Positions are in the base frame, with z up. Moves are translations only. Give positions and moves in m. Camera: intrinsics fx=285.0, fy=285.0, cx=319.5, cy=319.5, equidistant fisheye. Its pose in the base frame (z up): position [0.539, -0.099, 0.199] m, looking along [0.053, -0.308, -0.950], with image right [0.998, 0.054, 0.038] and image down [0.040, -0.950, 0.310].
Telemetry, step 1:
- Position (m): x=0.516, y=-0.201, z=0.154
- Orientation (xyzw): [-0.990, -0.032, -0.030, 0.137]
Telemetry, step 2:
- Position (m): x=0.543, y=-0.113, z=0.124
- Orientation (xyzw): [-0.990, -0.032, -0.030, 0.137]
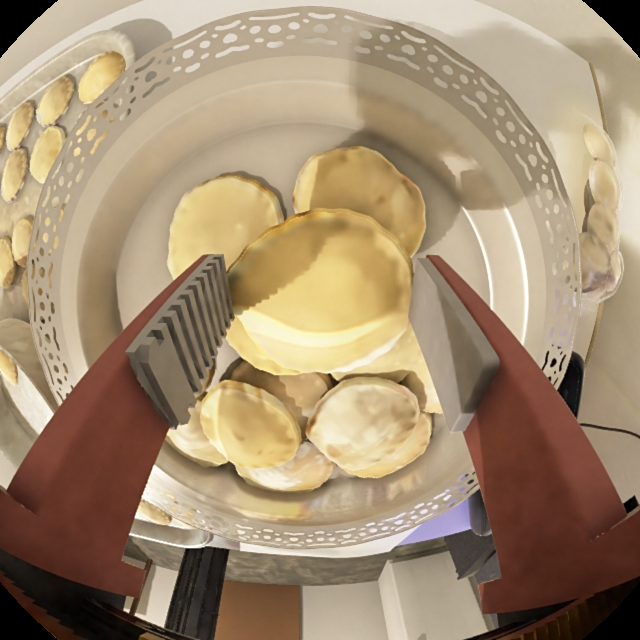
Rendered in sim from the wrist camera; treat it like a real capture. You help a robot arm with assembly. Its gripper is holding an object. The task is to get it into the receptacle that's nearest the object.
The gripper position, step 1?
x=0.516, y=-0.201, z=0.154

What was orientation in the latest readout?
[-0.990, -0.032, -0.030, 0.137]

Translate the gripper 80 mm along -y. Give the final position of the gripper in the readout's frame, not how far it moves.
x=0.543, y=-0.193, z=0.124

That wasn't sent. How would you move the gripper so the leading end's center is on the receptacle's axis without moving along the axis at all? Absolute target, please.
x=0.538, y=-0.135, z=0.124
